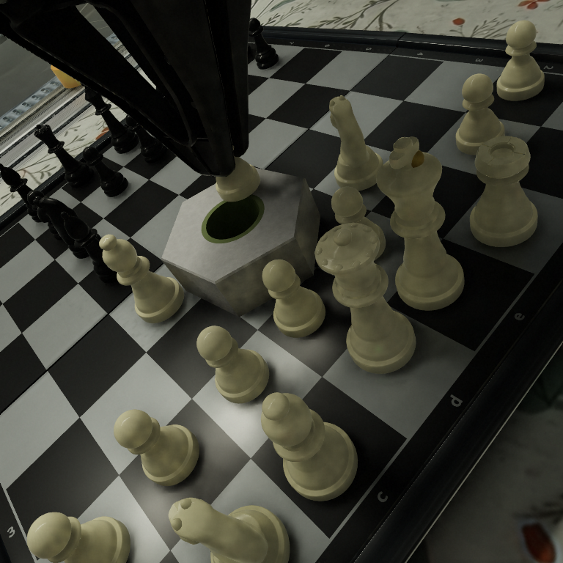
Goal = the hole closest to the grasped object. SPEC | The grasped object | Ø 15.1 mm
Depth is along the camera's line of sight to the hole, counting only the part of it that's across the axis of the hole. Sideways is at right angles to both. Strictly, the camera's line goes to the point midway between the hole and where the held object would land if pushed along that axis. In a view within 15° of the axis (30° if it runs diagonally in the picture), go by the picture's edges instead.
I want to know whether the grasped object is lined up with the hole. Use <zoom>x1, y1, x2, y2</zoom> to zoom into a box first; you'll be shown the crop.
<zoom>130, 80, 300, 250</zoom>
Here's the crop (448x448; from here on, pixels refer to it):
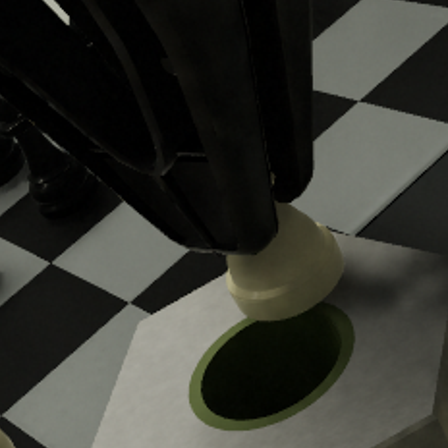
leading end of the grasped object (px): (291, 281)
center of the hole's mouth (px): (270, 363)
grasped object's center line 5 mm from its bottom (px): (275, 252)
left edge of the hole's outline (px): (203, 401)
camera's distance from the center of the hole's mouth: 15.8 cm
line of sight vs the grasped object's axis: 57 deg
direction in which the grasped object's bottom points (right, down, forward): [0.34, 0.62, 0.71]
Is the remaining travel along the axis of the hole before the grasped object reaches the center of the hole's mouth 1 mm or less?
yes
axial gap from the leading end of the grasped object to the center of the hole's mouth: 0.0 mm
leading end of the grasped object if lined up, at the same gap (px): (270, 363)
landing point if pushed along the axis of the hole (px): (291, 282)
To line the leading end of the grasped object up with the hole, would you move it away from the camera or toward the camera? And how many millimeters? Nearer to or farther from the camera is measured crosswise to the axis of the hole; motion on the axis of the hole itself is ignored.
13.1 mm toward
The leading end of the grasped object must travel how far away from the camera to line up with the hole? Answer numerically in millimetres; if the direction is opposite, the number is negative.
-13.1
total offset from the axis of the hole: 15.0 mm
